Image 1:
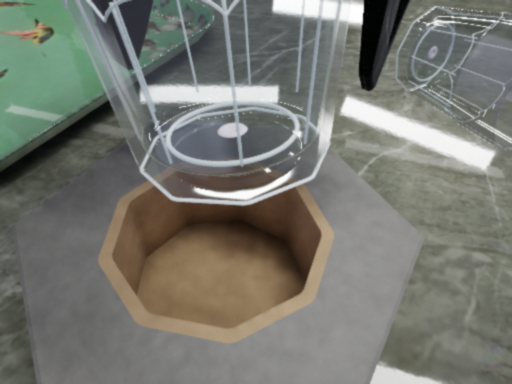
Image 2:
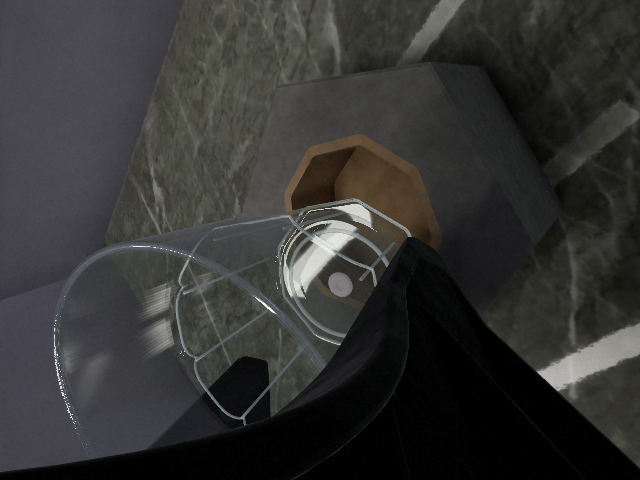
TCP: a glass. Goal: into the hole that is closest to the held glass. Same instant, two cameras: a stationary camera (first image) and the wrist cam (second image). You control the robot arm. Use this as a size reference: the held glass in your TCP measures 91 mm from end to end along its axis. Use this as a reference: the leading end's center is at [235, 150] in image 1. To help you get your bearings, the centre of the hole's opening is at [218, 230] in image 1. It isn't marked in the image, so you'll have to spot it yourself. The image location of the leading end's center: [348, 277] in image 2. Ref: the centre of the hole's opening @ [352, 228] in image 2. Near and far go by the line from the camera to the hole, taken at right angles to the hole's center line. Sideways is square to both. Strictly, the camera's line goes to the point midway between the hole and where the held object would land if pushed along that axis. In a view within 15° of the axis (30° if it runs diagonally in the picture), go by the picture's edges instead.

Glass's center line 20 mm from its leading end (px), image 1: [228, 95]
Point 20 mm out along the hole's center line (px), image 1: [215, 191]
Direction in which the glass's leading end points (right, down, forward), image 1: [0.08, 0.81, 0.59]
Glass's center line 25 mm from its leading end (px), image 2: [320, 303]
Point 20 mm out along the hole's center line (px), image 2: [325, 240]
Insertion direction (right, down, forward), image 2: [0.60, -0.28, 0.75]
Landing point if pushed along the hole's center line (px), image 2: [377, 259]
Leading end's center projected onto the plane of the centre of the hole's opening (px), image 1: [236, 197]

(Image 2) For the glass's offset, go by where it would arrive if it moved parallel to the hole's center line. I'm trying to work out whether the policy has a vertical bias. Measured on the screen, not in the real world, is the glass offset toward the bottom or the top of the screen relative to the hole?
Bottom

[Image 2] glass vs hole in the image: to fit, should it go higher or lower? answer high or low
high

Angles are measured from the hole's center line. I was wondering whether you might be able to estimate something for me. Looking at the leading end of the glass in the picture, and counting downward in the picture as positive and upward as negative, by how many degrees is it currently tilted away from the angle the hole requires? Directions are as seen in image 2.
-5°

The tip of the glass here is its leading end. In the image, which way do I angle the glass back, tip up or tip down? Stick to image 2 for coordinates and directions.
Tip down

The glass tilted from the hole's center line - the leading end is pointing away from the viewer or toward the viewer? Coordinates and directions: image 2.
Away

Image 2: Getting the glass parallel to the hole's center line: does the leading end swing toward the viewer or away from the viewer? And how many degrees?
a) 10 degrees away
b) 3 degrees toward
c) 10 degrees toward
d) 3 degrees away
c

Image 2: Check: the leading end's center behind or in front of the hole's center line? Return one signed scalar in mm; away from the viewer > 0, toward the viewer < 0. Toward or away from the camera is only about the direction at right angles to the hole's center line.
-3.6

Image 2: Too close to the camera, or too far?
Too close.

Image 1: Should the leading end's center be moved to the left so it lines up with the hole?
Yes
